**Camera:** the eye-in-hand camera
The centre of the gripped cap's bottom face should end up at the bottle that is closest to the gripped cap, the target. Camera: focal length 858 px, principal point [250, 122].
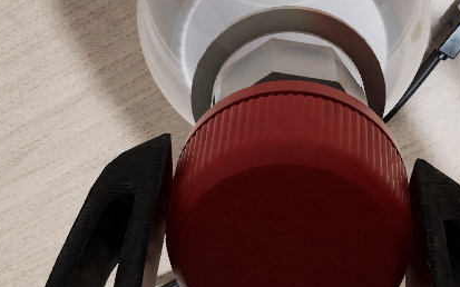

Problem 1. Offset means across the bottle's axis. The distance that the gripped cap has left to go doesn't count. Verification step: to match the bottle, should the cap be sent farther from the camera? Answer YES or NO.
YES
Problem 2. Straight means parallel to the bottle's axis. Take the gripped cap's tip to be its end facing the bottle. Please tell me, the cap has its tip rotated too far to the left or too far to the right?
Too far to the right.
